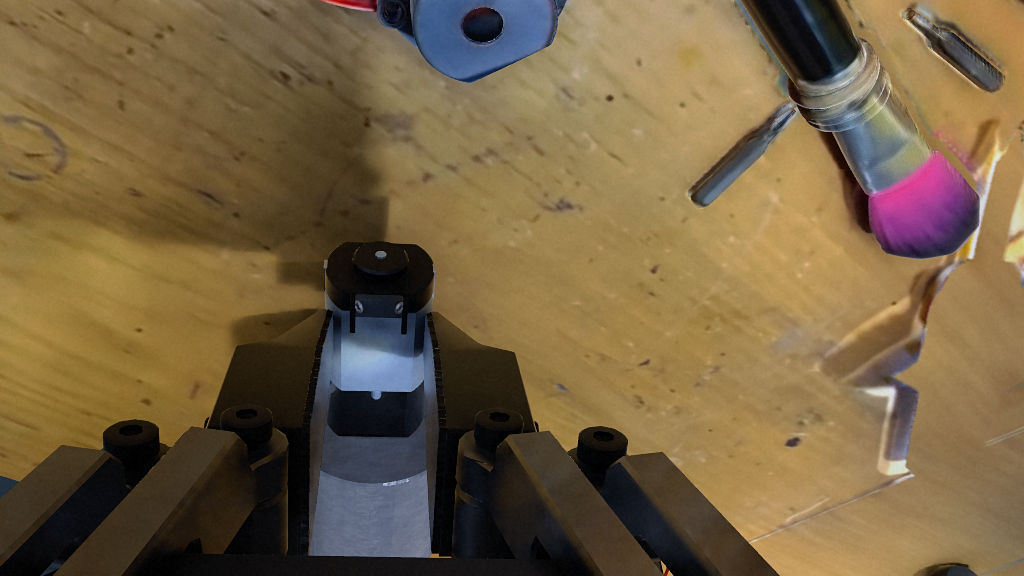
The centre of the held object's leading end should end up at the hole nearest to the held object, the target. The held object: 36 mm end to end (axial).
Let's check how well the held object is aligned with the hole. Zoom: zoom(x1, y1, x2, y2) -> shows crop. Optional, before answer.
zoom(240, 170, 580, 510)
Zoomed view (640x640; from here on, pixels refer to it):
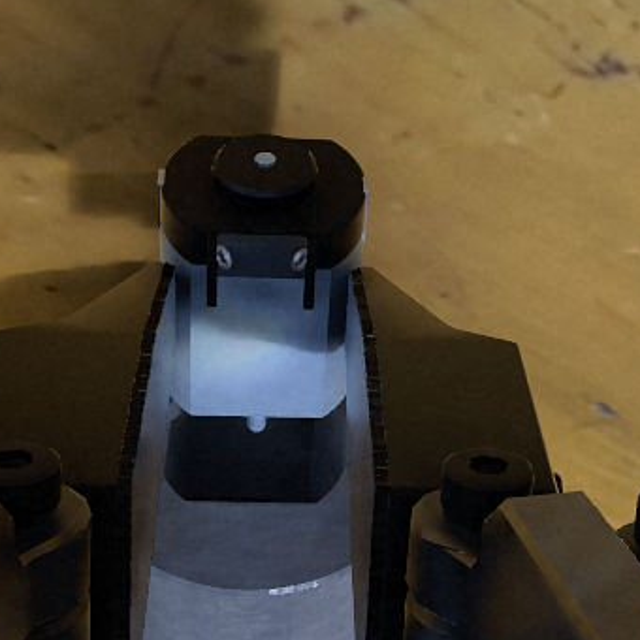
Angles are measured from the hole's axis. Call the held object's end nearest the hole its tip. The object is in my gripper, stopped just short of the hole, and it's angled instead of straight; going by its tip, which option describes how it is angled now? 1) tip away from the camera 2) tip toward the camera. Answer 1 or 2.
2
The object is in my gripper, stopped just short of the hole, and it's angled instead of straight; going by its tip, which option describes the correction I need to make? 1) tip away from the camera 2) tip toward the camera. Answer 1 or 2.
1
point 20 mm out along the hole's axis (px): (258, 323)
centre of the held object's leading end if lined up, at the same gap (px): (253, 428)
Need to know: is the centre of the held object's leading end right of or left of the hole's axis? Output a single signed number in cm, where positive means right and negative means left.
0.0
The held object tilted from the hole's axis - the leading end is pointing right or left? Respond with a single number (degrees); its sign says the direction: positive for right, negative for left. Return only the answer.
0
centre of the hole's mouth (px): (253, 442)
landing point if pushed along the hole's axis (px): (255, 440)
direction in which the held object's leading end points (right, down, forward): [-0.11, 0.78, 0.62]
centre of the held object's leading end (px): (256, 426)
